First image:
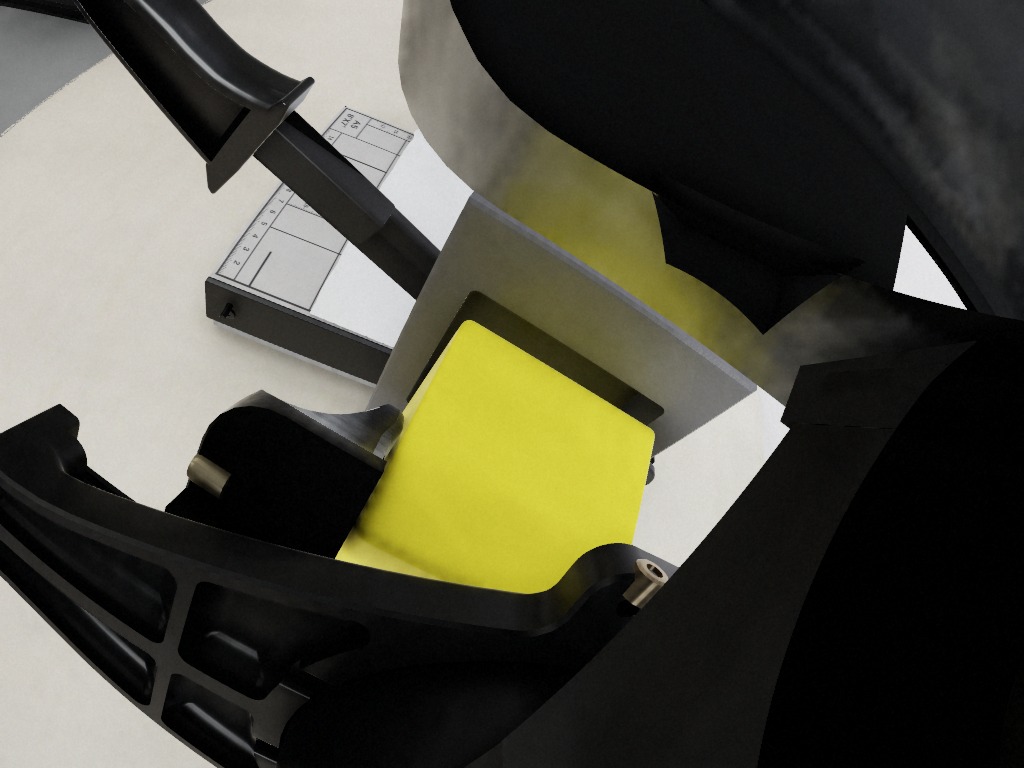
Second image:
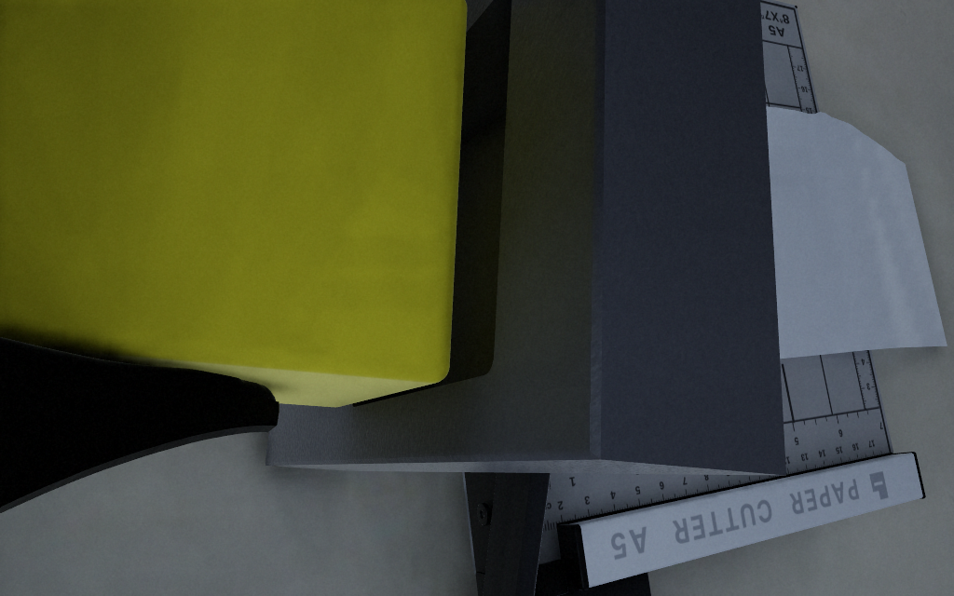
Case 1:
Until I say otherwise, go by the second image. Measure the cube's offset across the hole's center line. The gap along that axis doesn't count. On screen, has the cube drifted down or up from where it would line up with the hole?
Down

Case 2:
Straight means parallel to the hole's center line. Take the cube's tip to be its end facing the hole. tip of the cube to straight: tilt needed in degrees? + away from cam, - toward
+2°

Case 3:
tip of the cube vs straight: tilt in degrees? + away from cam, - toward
-2°

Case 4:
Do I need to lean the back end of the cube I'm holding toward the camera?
Yes.

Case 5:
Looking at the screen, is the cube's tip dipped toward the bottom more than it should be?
No

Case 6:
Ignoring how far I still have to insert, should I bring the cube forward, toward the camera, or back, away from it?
I should bring it forward.

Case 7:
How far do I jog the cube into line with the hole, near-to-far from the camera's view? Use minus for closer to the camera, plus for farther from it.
-2.7 mm
